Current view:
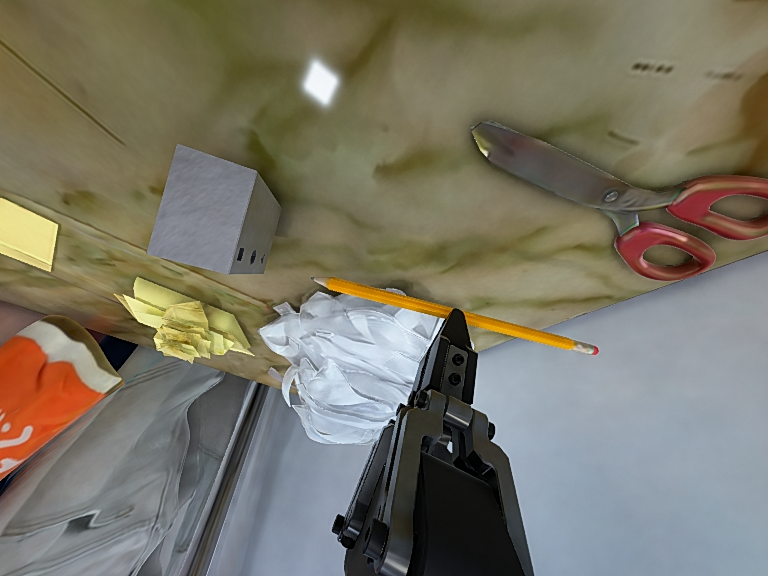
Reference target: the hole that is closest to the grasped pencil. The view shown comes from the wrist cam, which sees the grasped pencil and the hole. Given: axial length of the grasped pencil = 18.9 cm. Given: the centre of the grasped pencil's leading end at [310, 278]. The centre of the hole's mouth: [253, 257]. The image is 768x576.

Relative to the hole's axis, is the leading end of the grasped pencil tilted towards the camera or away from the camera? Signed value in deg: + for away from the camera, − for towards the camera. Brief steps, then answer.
If it were straight, the grasped pencil would be seen about 88° from end-on
It's seen about 80° from end-on
Its tail end leans 88 - 80 = 8° towards the camera, so its leading end points away from the camera
Answer: 8
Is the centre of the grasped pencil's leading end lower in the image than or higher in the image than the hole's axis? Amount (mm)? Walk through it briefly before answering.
Leading end at [310, 278], hole at [253, 257]
Gap along the axis ≈ 32.8 mm
Pushed straight in, it lands at [251, 262]
Its miss has a component of 5.3 px down in the image
Scale that way ≈ 1.8 px/mm
Offset = 5.3 / 1.8 = 2.9 mm
Answer: lower, 2.9 mm
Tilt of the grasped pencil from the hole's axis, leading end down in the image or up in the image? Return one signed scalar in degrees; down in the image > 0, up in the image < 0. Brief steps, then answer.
Leading end at [310, 278]
50 mm back along its center line: [393, 299]
If it were straight, that would be at [390, 299]
The difference has a component of 0.9 px up in the image
At about 1.62 px/mm, that's 0.9 / 1.62 = 0.6 mm
Its tail end leans asin(0.6 / 50) = 1° that way, so its leading end points down in the image
Answer: 1
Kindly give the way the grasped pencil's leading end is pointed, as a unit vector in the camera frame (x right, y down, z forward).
[-0.96, -0.25, -0.10]
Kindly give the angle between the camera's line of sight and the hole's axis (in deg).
76°
